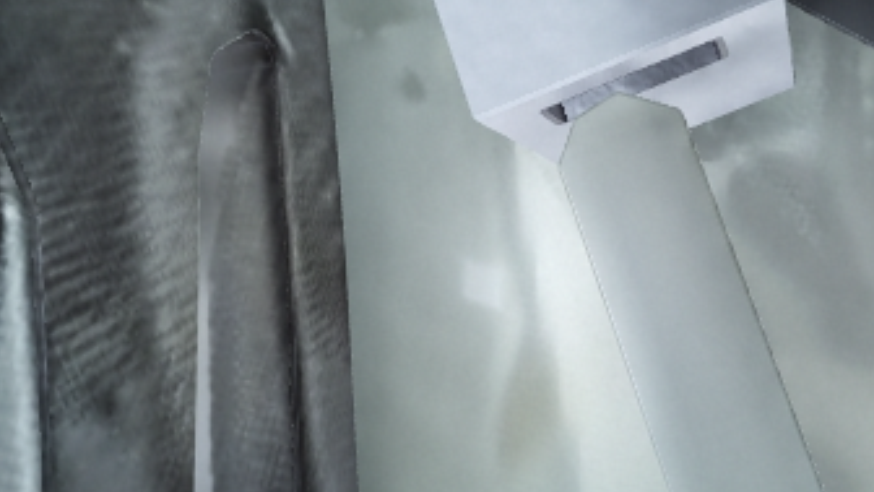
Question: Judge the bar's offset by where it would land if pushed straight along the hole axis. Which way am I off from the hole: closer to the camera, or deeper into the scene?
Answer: Closer to the camera.
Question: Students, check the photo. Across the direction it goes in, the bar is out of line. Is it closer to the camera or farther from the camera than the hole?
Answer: Closer
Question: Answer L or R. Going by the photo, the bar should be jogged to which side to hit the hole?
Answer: R
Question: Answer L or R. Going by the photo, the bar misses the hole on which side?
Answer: L
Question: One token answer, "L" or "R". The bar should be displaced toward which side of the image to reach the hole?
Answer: R
